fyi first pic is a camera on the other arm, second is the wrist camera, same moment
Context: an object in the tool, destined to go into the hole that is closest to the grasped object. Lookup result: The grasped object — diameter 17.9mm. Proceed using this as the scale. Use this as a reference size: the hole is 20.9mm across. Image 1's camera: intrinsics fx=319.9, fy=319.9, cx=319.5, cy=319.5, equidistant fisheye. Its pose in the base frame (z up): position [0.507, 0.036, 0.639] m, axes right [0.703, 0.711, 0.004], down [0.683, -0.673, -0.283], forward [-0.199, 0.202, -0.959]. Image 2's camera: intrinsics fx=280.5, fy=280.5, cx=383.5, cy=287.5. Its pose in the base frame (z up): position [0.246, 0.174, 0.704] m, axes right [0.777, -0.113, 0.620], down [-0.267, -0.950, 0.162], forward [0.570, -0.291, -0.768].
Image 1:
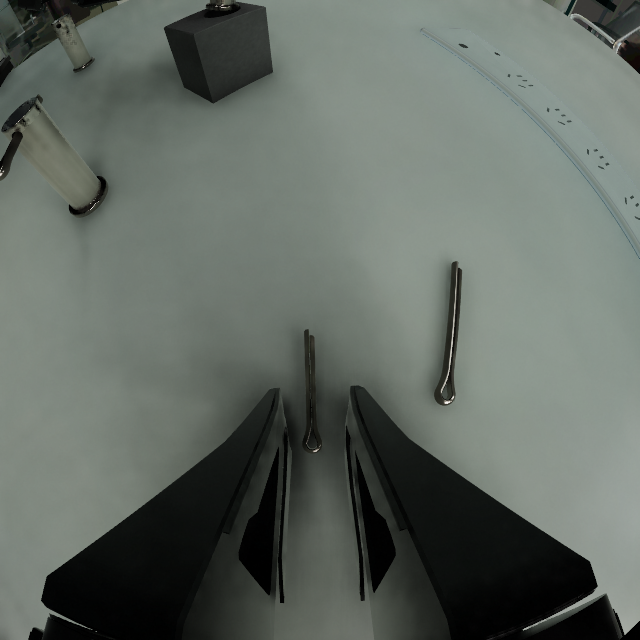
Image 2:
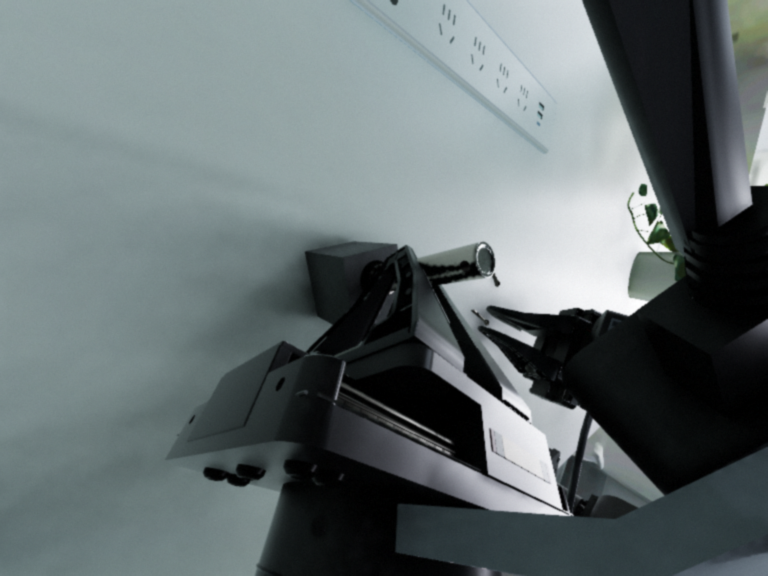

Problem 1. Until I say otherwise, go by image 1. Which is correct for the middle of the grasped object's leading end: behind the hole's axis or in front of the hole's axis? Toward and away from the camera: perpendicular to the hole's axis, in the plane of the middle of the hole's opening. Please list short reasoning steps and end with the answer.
Image 1: leading end at (221, 8), hole at (222, 11)
Image 2: leading end at (381, 280), hole at (375, 279)
Let g be the gap along the axis, d the offset away from image 1's camera, and s the offset to the right in image 1
s ≈ 0.2 mm
In image 1 it looks 2.0 mm out along the axis: 0.96 g + 0.28 d = 2.0
In image 2 it looks 3.5 mm out along the axis: 0.61 g - 0.79 d + 0.06 s = 3.5
Solving: g = 2.8 mm, d = -2.3 mm
So: in front

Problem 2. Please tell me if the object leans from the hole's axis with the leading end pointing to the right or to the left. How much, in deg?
left, 15°

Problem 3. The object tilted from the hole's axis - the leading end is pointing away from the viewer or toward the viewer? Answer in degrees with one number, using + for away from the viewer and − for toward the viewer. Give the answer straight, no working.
-4
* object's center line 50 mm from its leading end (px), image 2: (456, 265)
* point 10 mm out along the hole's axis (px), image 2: (387, 281)
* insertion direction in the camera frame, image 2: [-0.62, -0.16, 0.77]
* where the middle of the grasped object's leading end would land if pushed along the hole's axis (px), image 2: (378, 279)
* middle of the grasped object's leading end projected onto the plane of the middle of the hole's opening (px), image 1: (222, 12)
